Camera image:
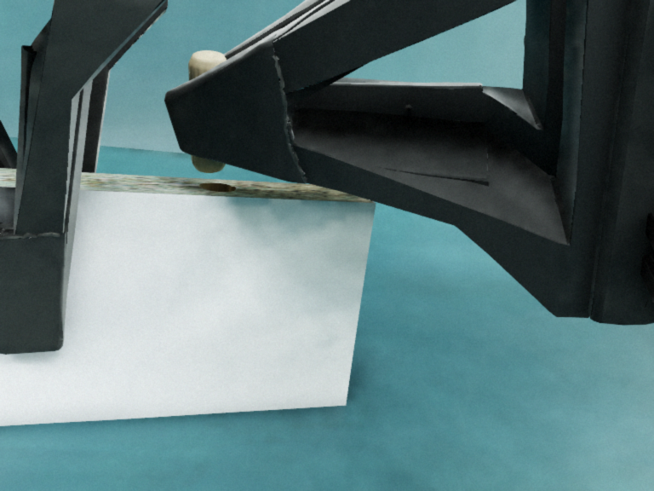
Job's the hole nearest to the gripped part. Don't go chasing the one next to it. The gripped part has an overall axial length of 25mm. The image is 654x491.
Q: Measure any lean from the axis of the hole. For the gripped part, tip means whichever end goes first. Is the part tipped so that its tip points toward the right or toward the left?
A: Its tip points toward the right.
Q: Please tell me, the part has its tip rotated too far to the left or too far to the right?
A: Too far to the right.
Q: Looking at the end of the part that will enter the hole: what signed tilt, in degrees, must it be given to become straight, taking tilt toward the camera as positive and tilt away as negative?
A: 15.6°
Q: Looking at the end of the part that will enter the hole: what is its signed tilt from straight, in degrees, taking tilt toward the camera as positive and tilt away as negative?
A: -15.6°
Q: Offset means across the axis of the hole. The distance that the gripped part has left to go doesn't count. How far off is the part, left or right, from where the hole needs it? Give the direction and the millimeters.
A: 2.0 mm left
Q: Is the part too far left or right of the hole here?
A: left
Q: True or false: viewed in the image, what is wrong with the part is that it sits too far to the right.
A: False
